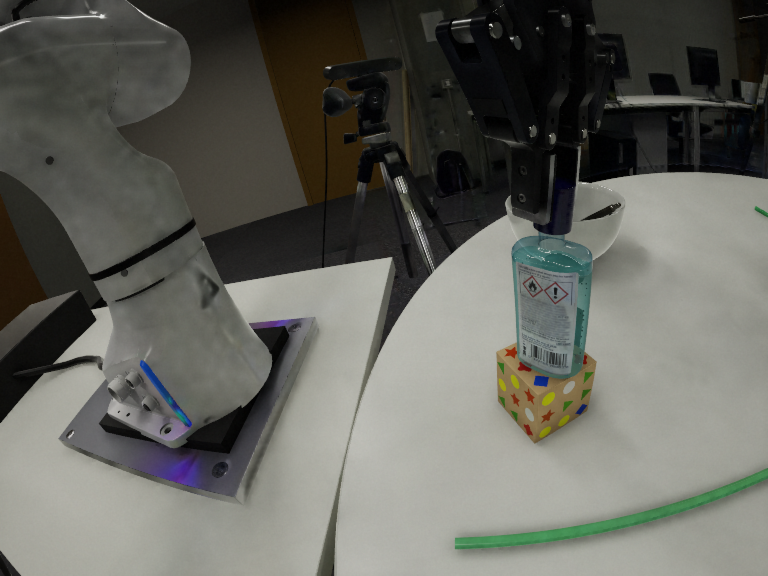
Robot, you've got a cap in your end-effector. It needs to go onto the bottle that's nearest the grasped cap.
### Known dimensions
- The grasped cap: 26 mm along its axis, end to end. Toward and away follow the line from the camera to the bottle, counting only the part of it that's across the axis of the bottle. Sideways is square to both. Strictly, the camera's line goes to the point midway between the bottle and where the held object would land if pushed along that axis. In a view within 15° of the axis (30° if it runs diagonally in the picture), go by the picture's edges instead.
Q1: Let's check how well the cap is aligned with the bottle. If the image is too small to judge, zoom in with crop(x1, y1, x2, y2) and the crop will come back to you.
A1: crop(510, 160, 620, 270)
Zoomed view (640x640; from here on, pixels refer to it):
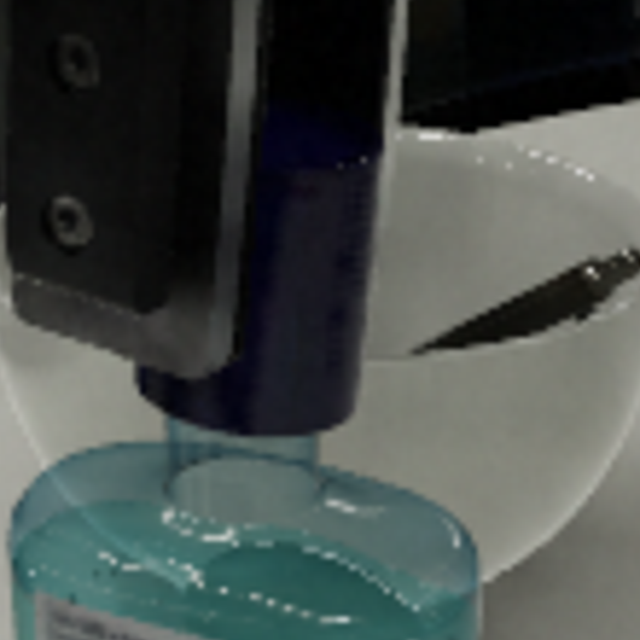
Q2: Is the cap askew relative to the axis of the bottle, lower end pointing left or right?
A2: Left
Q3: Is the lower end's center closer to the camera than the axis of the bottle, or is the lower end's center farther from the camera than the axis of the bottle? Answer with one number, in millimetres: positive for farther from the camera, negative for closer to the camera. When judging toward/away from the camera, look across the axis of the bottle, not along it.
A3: 2.0
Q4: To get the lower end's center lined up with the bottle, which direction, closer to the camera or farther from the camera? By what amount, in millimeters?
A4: 2.0 mm closer
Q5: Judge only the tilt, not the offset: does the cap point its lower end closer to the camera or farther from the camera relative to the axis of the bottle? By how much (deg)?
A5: 1° farther
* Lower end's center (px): (247, 389)
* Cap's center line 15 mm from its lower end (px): (258, 243)
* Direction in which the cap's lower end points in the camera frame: [0.13, 0.83, 0.54]
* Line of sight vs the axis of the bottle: 65°
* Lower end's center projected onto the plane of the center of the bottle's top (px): (251, 478)
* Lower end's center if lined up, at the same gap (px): (242, 397)
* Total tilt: 7°
